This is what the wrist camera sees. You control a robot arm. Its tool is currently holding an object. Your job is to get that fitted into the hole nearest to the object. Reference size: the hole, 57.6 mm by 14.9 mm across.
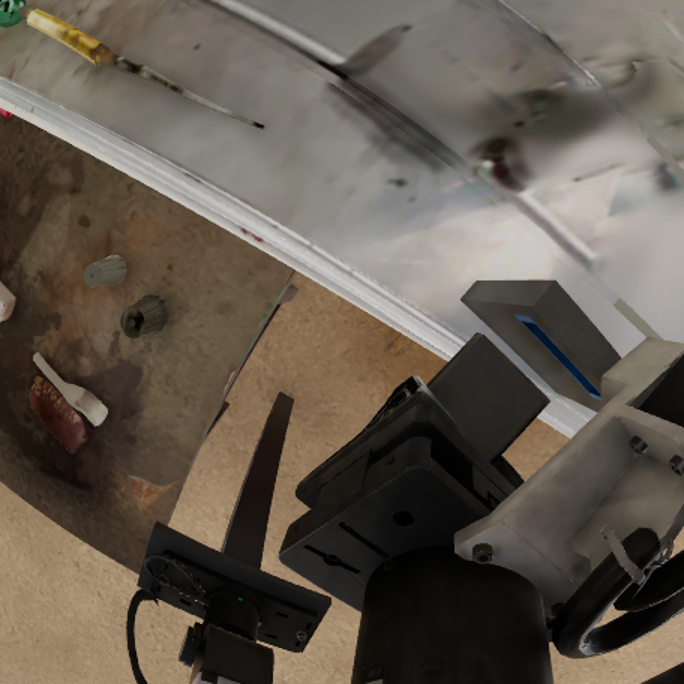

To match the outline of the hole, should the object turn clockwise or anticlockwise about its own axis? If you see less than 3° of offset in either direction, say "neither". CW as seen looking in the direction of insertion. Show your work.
Across its leading end, its midline runs from (480, 333) to (546, 398)
Matched to the hole, that would run from (480, 333) to (547, 398)
So it's rolled about 0°
=> neither
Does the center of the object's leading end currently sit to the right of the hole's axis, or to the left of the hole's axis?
Left
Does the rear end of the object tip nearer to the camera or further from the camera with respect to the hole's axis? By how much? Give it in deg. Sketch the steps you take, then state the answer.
If it were straight, the object would be seen about 82° from end-on
It's seen about 82° from end-on
Its rear end leans 82 - 82 = 0°
=> 0°
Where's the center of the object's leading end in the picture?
(515, 367)
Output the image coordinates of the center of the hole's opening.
(564, 360)
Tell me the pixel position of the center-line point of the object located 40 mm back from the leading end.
(463, 428)
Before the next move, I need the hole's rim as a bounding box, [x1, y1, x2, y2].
[520, 320, 604, 399]
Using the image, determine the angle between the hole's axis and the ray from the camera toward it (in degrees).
77°
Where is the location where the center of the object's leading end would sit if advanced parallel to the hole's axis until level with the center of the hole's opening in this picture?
(537, 340)
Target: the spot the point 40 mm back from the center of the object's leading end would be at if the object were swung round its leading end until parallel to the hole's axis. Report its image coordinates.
(464, 429)
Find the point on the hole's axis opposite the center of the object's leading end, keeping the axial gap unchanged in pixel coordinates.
(542, 388)
